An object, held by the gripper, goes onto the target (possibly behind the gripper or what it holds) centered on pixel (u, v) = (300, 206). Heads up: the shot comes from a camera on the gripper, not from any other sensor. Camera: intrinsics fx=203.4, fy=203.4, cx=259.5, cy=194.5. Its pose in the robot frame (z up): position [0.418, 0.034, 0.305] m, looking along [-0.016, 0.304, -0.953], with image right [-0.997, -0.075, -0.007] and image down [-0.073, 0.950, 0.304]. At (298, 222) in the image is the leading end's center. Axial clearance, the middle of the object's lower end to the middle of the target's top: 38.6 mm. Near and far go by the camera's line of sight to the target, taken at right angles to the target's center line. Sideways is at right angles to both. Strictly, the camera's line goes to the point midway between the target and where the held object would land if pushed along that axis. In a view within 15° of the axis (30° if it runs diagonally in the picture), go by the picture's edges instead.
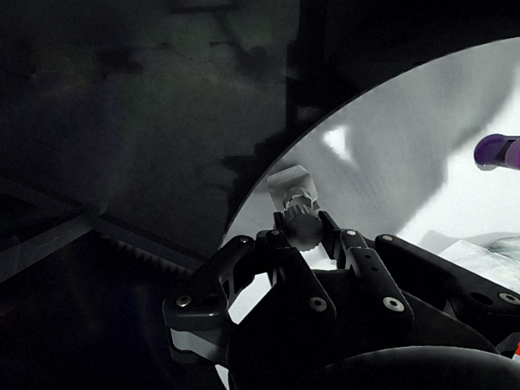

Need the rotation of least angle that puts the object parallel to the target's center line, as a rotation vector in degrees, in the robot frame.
[0, 1, 0]
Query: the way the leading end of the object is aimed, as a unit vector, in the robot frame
[0.01, 0.01, -1.00]
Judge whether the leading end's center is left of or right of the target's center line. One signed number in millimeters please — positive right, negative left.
-7.2
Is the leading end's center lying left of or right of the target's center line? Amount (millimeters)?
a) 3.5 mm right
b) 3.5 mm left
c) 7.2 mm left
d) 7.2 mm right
c
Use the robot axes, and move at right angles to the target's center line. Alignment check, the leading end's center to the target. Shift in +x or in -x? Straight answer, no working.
-x
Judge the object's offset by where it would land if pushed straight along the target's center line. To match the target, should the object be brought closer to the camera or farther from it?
Farther
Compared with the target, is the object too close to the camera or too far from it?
Too close
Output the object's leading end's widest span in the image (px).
40 px
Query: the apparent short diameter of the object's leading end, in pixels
36 px
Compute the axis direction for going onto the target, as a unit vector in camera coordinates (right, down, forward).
[0.01, -0.30, 0.95]
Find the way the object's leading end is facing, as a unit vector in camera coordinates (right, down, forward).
[-0.01, -0.30, 0.95]
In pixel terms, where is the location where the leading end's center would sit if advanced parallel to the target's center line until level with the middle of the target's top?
(291, 206)
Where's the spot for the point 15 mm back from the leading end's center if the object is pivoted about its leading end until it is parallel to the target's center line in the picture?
(301, 231)
